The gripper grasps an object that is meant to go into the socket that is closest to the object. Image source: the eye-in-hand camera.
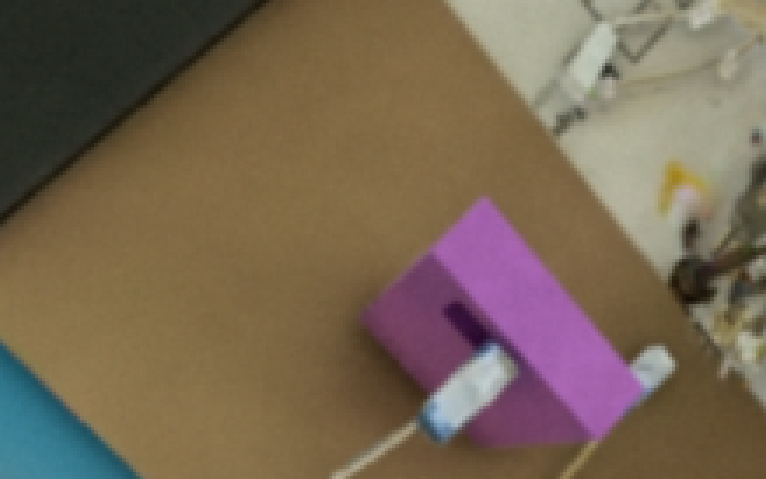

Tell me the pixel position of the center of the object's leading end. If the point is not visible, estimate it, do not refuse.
(500, 357)
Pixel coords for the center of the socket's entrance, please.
(470, 329)
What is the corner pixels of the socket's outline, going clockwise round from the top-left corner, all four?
(439, 310), (458, 298), (503, 348), (481, 356)
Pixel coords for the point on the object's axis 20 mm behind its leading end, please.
(451, 410)
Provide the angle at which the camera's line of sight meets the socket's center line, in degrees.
67
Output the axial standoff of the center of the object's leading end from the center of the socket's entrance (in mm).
2.0
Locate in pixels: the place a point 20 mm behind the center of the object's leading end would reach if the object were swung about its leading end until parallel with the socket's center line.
(451, 410)
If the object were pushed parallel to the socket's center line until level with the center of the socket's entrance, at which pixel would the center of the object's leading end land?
(504, 352)
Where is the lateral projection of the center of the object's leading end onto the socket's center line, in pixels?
(465, 334)
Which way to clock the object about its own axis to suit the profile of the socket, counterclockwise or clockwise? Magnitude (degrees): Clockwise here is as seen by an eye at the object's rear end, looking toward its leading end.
Can't tell exactly from this view: somewhere between 29° clockwise and 8° counterclockwise. A closer look or another angle would help.
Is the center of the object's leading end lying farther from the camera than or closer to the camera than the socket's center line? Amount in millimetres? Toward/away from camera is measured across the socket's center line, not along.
Hard to tell from this view: probably between 7.0 mm closer and 4.0 mm farther. I'd look again from closer, or from another side.
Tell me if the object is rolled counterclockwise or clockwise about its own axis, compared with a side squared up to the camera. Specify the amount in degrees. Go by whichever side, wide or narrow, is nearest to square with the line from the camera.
Hard to tell from this view: probably between 36° clockwise and 2° counterclockwise. I'd look again from closer, or from another side.
